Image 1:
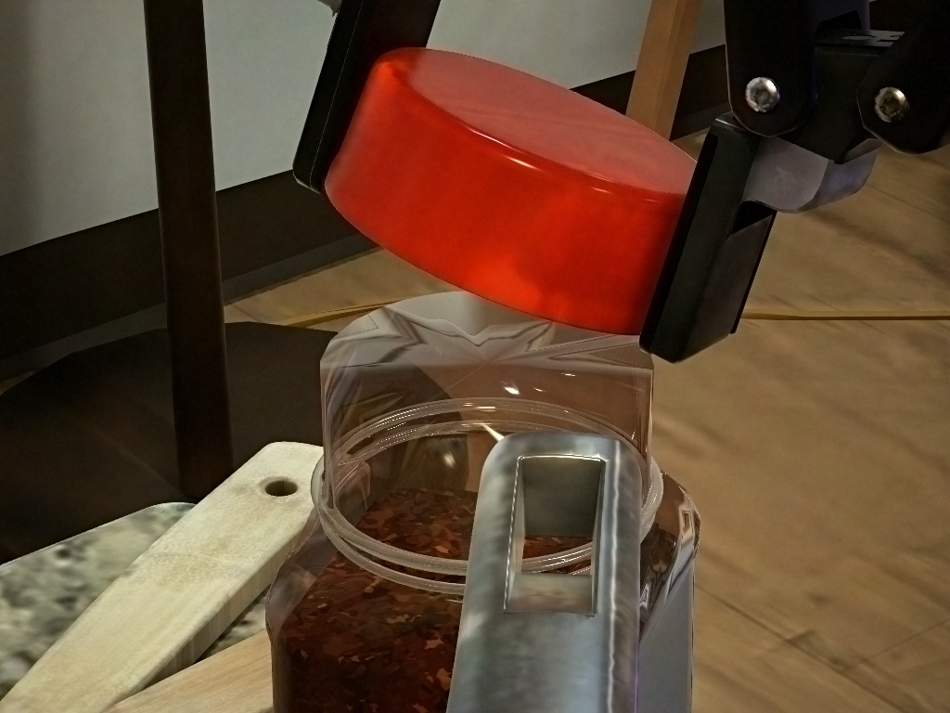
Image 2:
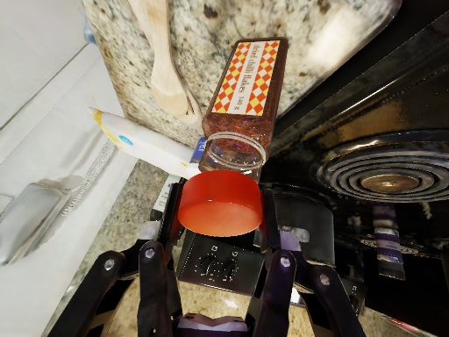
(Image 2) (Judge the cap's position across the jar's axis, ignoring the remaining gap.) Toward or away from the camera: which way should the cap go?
Away from the camera
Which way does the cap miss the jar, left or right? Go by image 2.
left
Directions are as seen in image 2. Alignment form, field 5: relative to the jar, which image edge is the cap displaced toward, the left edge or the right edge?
Left edge
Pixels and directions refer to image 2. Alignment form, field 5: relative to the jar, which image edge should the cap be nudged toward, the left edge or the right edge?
Right edge
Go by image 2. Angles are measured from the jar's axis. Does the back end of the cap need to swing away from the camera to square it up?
Yes
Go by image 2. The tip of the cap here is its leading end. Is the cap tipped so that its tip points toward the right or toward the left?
Its tip points toward the left.
